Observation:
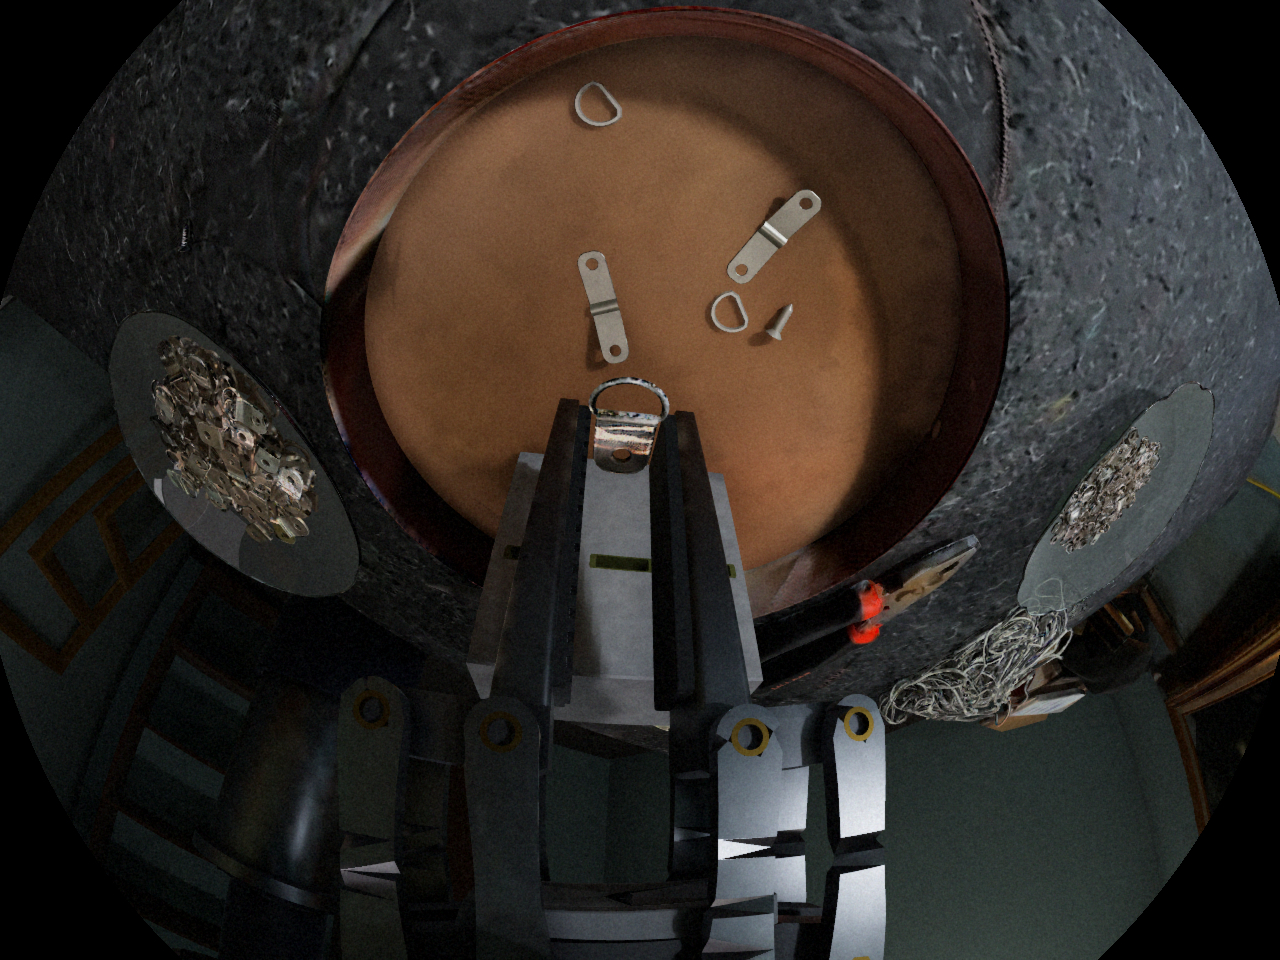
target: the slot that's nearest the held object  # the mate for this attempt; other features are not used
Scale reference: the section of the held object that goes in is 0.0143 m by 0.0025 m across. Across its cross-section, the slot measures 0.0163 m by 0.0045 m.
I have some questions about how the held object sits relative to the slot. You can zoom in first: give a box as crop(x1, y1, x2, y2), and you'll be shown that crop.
crop(420, 270, 790, 640)
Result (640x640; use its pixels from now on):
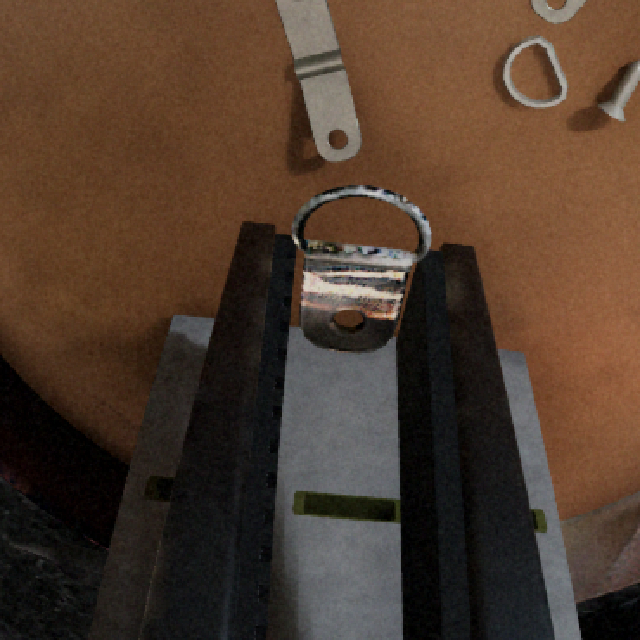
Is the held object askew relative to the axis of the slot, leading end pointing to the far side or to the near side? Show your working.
If it were straight, the held object would be seen about 50° from end-on
It's seen about 42° from end-on
Its rear end leans 50 - 42 = 8° to the near side, so its leading end points to the far side
Answer: far side
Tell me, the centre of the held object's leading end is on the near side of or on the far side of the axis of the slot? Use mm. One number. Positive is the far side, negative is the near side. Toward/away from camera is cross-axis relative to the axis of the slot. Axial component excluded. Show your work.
Leading end at [343, 350], slot at [349, 507]
Gap along the axis ≈ 32.3 mm
Pushed straight in, it lands at [323, 486]
Its miss has a component of 15.8 px to the far side
Scale that way ≈ 4.36 px/mm
Offset = 15.8 / 4.36 = 3.6 mm
Answer: +3.6
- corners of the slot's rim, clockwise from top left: [304, 493], [395, 501], [395, 521], [302, 513]
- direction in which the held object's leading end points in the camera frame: [-0.14, 0.66, 0.74]
